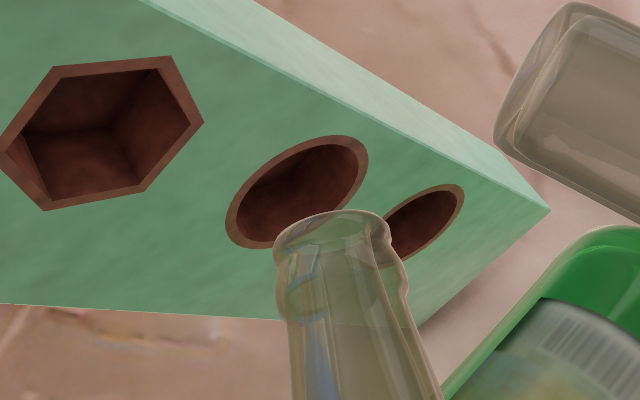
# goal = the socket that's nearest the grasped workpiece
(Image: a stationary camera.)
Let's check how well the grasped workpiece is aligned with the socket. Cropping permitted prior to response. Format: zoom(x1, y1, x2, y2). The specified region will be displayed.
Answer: zoom(170, 10, 560, 400)
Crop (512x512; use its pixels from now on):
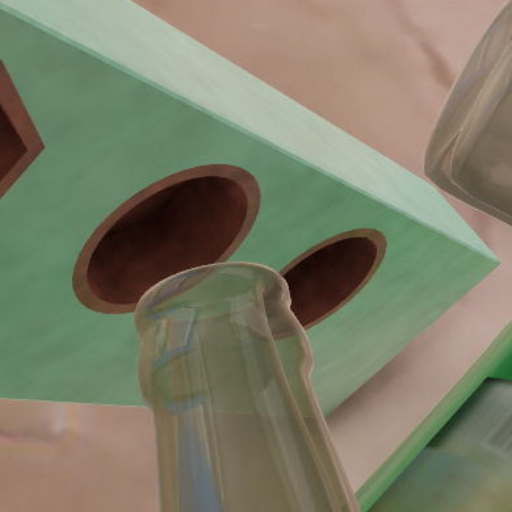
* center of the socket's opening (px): (169, 243)
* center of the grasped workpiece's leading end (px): (208, 293)
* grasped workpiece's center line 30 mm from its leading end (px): (246, 463)
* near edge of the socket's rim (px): (141, 201)
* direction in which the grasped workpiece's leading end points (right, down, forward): [-0.19, -0.88, 0.43]
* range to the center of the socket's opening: 17.3 cm
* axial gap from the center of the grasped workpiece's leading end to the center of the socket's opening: 12 mm
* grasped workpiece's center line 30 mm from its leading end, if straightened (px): (303, 434)
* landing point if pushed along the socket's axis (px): (174, 242)
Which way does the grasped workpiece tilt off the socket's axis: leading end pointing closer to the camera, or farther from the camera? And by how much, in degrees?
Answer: closer, 2°
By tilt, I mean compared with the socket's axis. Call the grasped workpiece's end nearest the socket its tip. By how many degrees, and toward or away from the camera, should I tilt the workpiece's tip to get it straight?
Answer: 2 degrees, away from the camera.
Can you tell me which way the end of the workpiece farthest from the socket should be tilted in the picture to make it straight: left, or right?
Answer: Right
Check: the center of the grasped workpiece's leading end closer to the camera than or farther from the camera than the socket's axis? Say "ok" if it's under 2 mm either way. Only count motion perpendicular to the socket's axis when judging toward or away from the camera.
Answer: ok
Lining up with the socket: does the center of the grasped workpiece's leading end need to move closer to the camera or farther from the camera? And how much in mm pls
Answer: closer, 1 mm
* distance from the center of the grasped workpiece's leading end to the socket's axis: 1 mm
